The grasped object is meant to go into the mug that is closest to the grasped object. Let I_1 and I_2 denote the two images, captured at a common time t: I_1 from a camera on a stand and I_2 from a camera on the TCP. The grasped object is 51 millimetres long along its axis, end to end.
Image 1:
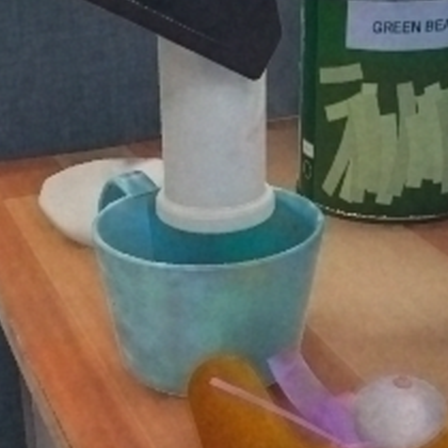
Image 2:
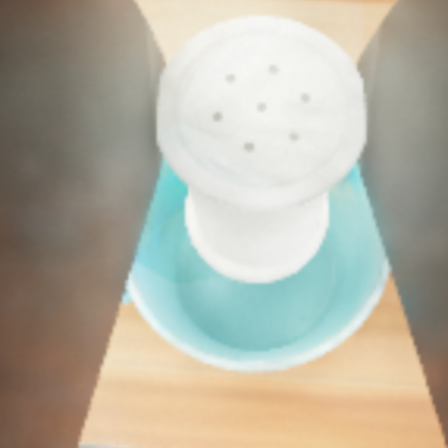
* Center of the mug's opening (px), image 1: (206, 220)
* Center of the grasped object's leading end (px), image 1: (215, 211)
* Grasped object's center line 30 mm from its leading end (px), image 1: (212, 96)
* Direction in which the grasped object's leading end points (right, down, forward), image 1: [0.09, 0.87, 0.48]
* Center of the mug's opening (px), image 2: (256, 227)
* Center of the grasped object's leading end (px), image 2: (257, 214)
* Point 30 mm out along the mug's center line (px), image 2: (254, 176)
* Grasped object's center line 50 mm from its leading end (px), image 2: (261, 108)
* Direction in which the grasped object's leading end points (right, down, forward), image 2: [-0.03, 0.36, 0.93]
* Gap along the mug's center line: 2.0 mm
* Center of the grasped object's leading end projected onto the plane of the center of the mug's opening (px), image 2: (257, 217)
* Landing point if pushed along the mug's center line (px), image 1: (215, 218)

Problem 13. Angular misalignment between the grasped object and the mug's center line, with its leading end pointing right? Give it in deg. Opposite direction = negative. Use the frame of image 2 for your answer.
-1

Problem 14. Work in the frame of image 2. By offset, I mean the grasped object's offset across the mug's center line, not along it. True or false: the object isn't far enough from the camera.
False

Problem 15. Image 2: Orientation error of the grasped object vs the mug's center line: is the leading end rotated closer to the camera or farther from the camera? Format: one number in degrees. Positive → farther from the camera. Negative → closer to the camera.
1
